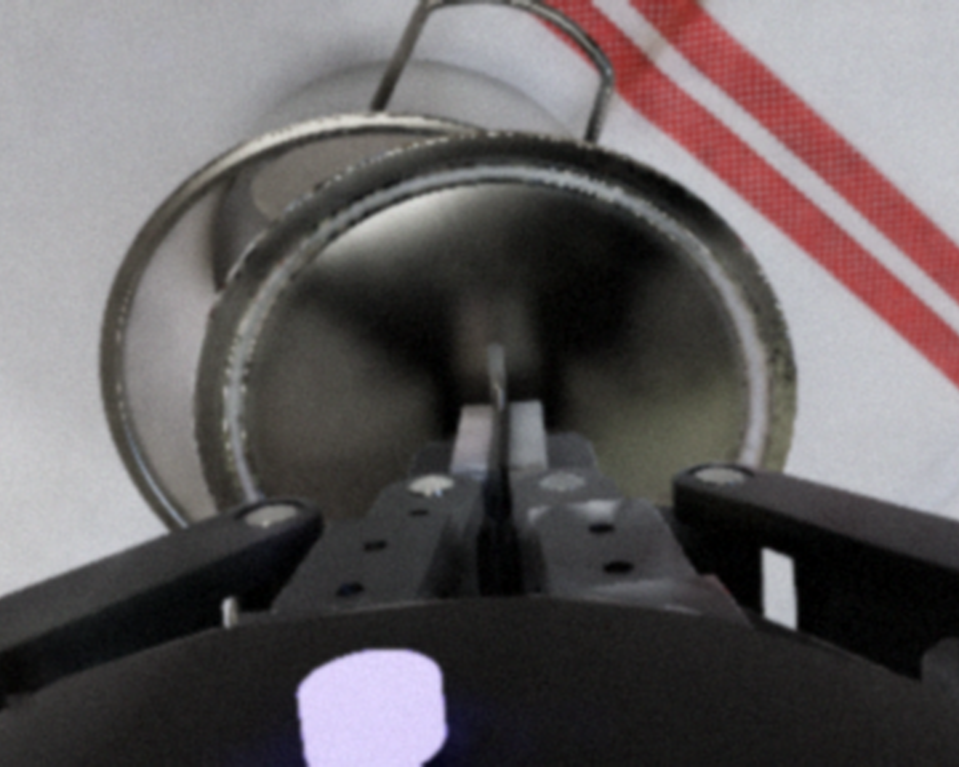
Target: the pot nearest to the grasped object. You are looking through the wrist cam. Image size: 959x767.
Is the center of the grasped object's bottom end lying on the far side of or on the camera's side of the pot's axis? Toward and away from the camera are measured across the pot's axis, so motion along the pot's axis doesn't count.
far side
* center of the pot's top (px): (397,401)
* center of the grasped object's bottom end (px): (501,424)
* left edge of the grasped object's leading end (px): (236,416)
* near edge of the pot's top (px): (401,110)
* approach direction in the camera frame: [-0.07, -0.45, 0.89]
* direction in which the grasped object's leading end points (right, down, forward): [-0.09, -0.43, 0.90]
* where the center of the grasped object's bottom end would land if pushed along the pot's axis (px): (500,419)
